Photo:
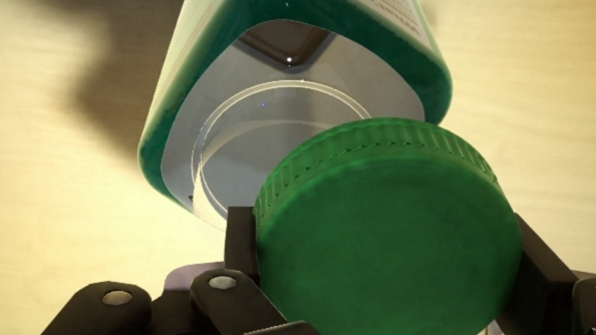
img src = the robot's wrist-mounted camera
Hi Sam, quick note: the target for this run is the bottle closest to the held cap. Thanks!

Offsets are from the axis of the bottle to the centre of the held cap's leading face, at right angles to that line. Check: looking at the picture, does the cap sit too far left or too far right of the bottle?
Too far right
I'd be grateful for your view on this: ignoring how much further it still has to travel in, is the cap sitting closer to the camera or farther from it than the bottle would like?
closer
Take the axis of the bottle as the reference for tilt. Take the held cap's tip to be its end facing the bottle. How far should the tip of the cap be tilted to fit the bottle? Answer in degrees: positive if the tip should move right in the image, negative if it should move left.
+2°
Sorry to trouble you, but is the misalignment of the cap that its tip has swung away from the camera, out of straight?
Yes
